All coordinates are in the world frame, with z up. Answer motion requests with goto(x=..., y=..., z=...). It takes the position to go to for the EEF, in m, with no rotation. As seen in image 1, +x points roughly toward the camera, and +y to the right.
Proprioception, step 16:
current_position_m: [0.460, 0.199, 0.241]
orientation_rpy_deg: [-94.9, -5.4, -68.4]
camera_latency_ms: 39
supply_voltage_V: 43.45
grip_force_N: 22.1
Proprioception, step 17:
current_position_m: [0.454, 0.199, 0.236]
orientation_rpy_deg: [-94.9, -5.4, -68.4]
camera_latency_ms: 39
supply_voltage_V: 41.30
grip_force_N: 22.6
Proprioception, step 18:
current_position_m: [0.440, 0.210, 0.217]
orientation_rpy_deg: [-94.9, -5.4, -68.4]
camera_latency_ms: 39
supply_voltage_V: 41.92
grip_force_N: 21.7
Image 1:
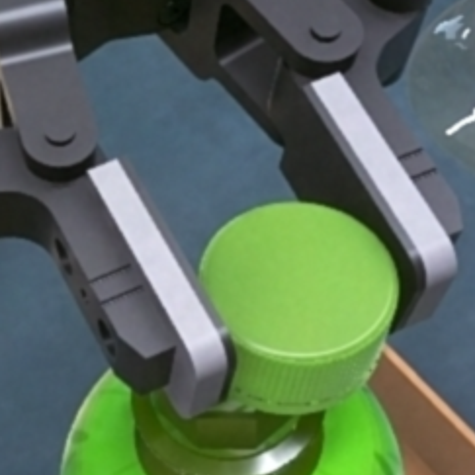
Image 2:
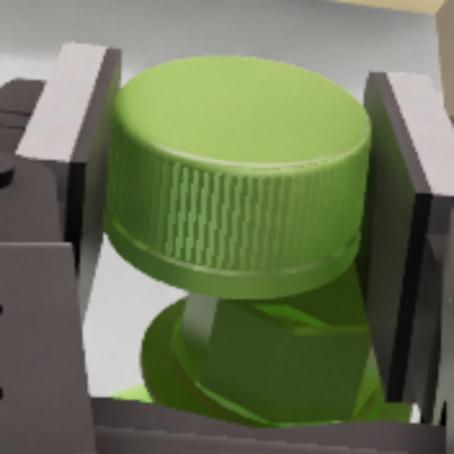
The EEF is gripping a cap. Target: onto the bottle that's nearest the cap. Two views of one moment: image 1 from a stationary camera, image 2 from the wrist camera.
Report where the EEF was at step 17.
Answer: [0.454, 0.199, 0.236]
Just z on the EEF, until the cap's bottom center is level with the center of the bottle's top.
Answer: goto(x=0.440, y=0.210, z=0.214)
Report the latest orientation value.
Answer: [-94.9, -5.4, -68.4]
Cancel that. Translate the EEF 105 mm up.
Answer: goto(x=0.440, y=0.210, z=0.322)
